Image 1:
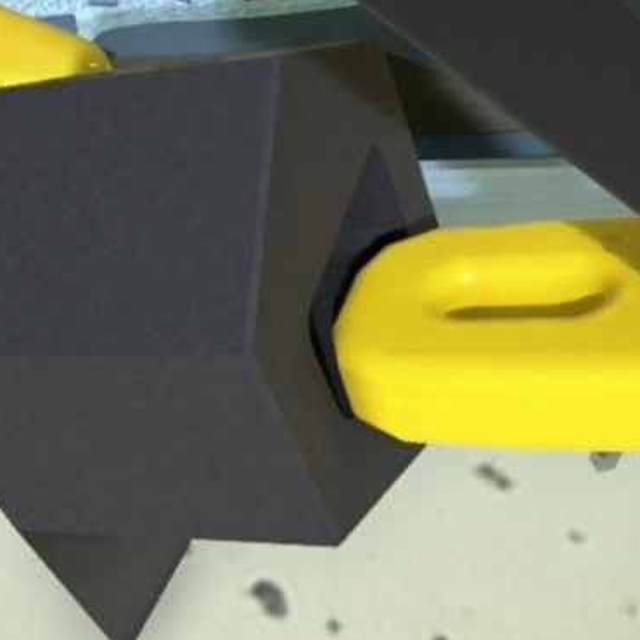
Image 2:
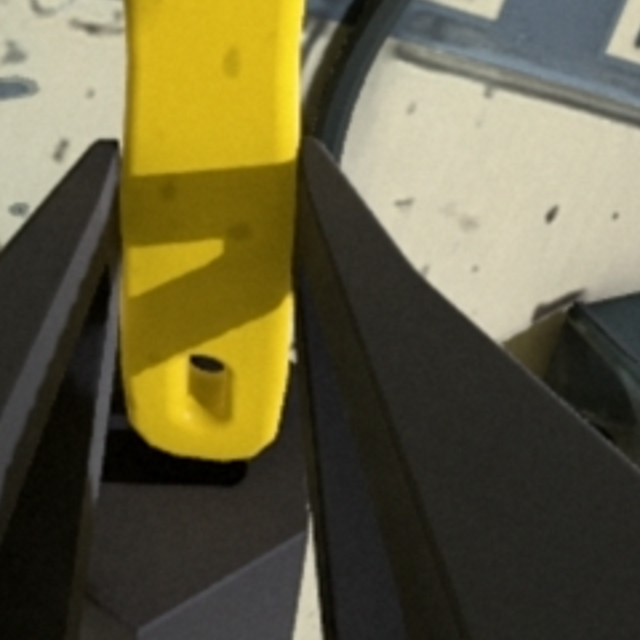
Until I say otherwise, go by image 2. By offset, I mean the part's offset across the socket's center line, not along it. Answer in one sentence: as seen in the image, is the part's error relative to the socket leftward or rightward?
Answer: Its error is rightward.

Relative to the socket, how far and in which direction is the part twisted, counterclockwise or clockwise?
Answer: It's twisted 5° clockwise.
